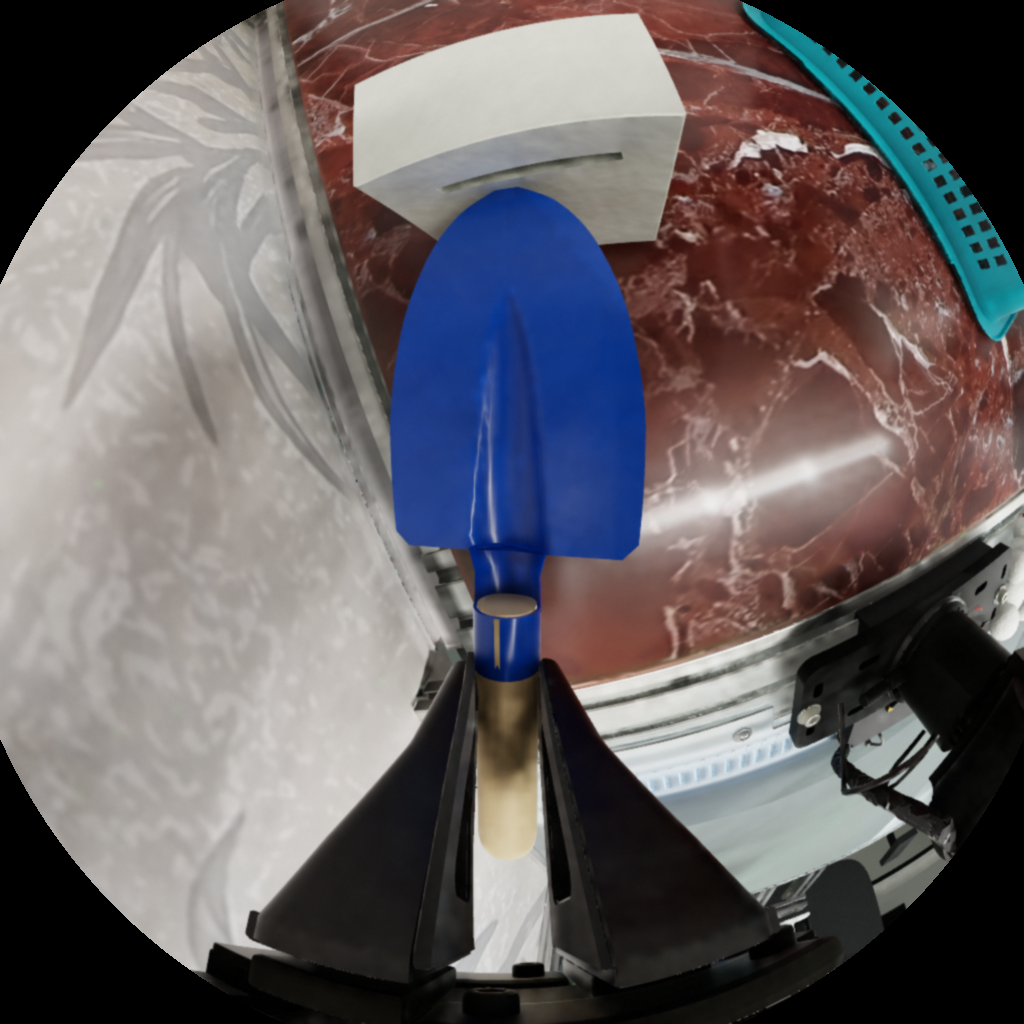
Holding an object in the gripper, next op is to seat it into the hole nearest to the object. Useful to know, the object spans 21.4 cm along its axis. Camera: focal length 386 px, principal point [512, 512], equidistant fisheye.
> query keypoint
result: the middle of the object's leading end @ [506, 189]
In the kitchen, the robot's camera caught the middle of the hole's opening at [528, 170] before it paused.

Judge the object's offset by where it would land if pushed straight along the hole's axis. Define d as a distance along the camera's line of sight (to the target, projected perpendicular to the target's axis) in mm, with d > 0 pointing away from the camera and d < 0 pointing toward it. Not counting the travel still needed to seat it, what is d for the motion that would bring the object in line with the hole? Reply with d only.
-7.7

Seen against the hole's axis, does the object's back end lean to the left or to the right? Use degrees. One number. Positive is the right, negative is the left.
-6.3

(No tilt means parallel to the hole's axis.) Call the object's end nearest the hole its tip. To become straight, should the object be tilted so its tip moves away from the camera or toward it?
It should be tilted so its tip moves toward the camera.

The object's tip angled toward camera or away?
away

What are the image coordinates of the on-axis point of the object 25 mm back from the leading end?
[507, 267]

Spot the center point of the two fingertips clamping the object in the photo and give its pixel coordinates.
[507, 680]

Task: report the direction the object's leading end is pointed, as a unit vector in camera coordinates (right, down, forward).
[0.00, -0.98, -0.18]

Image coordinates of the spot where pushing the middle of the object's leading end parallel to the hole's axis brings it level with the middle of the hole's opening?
[506, 188]
